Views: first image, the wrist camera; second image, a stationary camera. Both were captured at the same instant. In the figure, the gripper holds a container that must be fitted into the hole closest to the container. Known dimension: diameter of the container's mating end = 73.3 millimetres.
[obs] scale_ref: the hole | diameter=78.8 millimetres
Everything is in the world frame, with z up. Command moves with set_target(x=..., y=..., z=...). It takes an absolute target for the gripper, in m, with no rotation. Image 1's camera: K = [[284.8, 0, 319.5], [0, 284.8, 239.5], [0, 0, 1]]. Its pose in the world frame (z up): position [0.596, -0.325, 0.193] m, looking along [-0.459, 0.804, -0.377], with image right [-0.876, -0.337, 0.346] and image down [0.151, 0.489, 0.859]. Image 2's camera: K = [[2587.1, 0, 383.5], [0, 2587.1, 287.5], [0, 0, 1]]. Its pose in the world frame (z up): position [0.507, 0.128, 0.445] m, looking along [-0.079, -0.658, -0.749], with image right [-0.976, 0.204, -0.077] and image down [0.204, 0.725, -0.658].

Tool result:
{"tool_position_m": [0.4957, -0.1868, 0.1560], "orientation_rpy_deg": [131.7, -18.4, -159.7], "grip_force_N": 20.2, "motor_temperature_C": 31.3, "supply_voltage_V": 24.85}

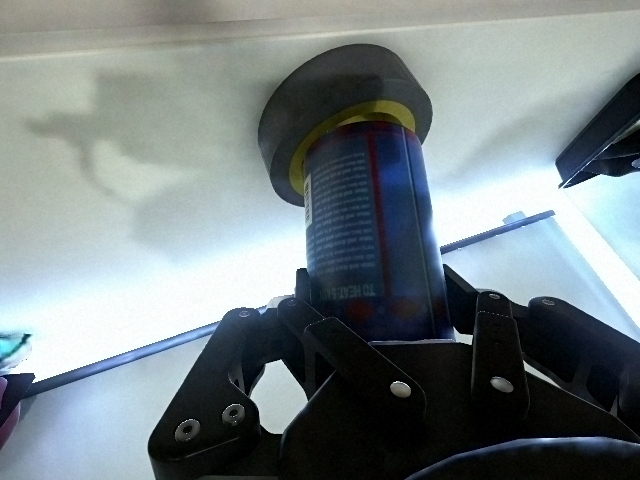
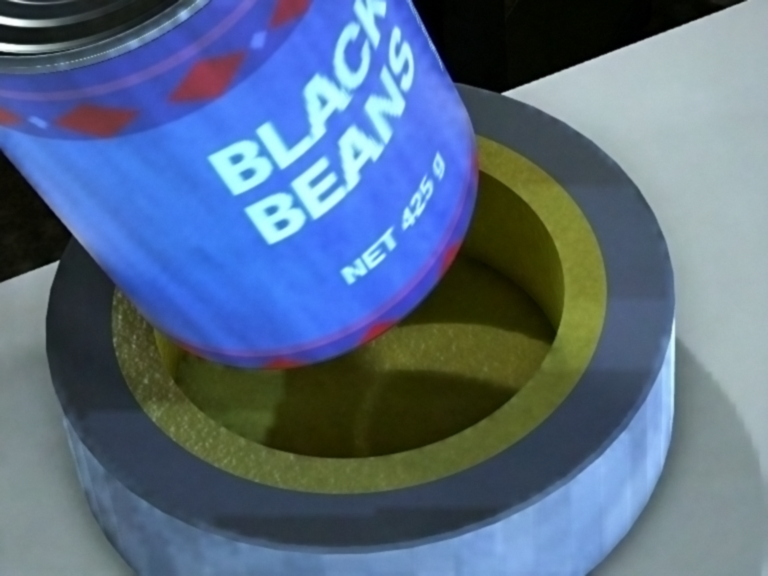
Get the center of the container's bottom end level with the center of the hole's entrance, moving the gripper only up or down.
set_target(x=0.4957, y=-0.1868, z=0.1414)
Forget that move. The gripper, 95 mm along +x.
set_target(x=0.5907, y=-0.1868, z=0.1560)
